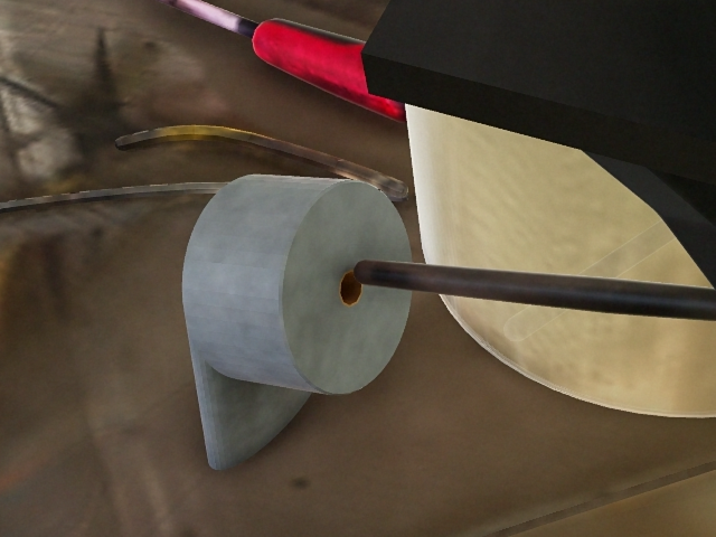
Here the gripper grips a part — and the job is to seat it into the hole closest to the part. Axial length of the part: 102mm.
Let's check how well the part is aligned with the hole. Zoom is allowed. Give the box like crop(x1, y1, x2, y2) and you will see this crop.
crop(310, 170, 500, 360)
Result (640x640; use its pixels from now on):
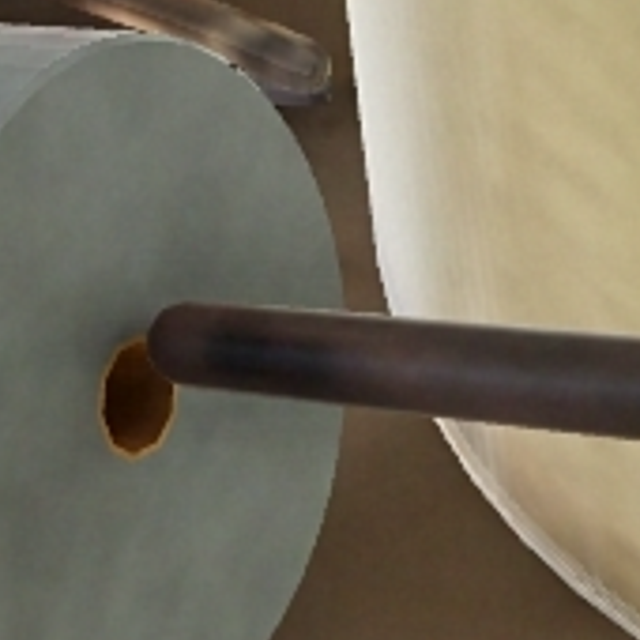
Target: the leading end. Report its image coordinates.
(154, 340)
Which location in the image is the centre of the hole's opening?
(138, 397)
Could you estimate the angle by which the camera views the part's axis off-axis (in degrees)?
51.6°
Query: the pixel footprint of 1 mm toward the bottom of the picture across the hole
17.7
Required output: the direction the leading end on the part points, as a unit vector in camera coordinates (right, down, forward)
[-0.78, -0.07, 0.62]
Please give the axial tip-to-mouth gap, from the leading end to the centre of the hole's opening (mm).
1.0 mm
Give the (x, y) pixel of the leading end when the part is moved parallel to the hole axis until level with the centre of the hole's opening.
(140, 339)
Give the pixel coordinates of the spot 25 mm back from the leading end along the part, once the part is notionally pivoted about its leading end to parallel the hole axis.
(525, 379)
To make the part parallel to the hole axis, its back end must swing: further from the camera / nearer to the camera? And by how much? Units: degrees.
Further, 1.1°
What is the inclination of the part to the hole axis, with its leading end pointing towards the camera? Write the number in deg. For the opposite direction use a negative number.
-1.1
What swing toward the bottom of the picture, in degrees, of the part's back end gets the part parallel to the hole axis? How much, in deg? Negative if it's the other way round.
0.7
